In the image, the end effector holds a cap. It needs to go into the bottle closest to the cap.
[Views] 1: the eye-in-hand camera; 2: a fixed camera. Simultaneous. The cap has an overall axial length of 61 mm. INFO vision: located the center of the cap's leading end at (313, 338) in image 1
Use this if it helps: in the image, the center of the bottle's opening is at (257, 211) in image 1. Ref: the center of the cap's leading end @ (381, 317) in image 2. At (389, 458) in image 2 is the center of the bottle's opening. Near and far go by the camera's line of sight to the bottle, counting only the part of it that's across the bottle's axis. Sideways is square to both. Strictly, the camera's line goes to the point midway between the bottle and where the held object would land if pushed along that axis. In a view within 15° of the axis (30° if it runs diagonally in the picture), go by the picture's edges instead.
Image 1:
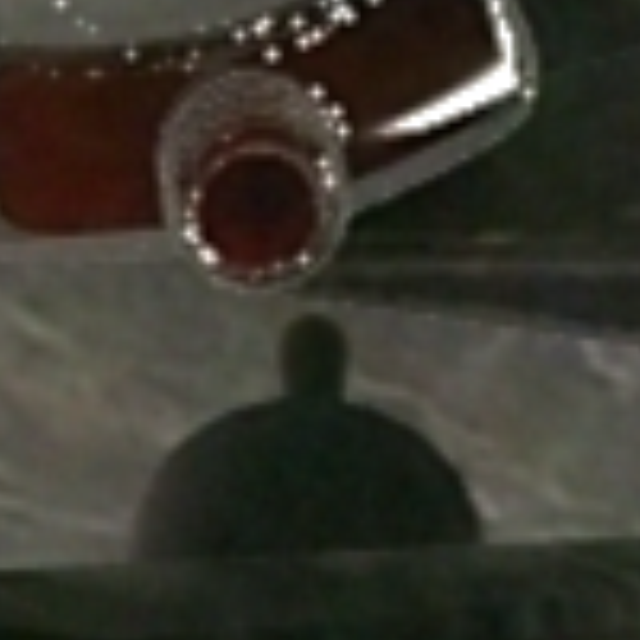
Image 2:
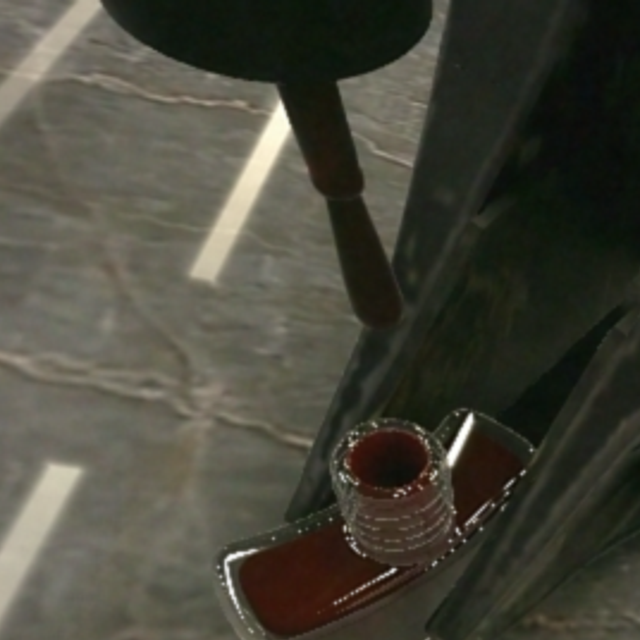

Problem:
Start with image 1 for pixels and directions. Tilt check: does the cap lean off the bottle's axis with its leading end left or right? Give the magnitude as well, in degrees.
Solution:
Right, 5°
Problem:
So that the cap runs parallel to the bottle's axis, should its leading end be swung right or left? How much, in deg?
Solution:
Left, 5°
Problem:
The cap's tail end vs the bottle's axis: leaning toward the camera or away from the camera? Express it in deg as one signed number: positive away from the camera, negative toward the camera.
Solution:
-1
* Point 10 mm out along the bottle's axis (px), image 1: (267, 268)
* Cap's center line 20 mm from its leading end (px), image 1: (306, 508)
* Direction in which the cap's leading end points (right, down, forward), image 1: [0.01, -0.48, 0.88]
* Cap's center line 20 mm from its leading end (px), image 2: (304, 83)
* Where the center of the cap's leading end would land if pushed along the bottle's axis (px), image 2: (404, 452)
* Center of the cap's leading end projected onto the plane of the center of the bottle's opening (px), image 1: (285, 209)
